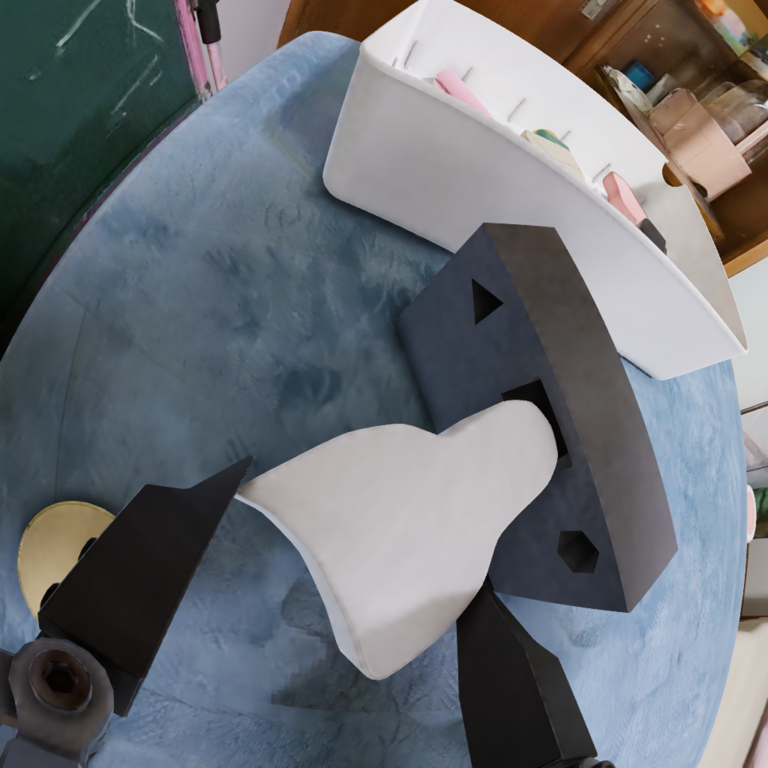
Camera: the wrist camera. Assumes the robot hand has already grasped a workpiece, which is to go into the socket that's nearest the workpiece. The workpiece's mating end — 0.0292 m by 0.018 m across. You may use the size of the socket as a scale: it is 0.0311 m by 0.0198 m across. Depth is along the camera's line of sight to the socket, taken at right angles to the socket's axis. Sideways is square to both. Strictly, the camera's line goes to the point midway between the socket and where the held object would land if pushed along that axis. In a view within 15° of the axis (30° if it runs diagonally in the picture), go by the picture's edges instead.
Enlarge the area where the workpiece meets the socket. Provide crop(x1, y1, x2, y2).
crop(220, 180, 680, 640)
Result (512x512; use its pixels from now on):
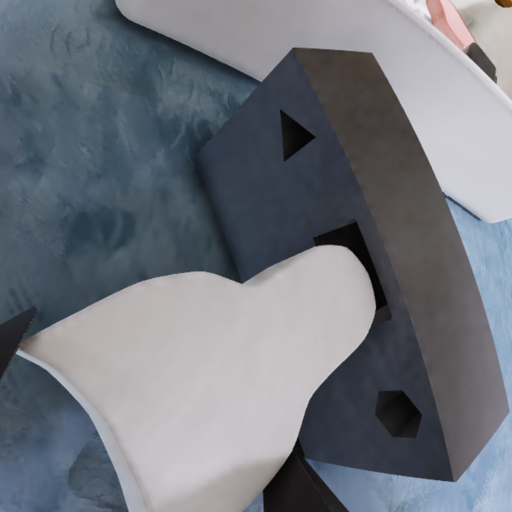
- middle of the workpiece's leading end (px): (347, 279)
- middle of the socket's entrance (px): (351, 276)
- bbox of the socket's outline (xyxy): [312, 217, 393, 328]
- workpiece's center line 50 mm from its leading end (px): (220, 371)
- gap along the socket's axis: 2.5 mm
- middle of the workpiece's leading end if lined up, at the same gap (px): (346, 278)
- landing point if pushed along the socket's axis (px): (352, 276)

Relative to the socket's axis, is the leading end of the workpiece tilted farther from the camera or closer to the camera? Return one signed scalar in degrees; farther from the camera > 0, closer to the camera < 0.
1

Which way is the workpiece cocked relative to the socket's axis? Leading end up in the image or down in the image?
up

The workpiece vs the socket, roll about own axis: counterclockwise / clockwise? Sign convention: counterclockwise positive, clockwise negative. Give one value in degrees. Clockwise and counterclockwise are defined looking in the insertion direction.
0

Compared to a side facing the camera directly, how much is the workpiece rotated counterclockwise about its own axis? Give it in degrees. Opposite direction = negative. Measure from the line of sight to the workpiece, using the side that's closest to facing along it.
-14
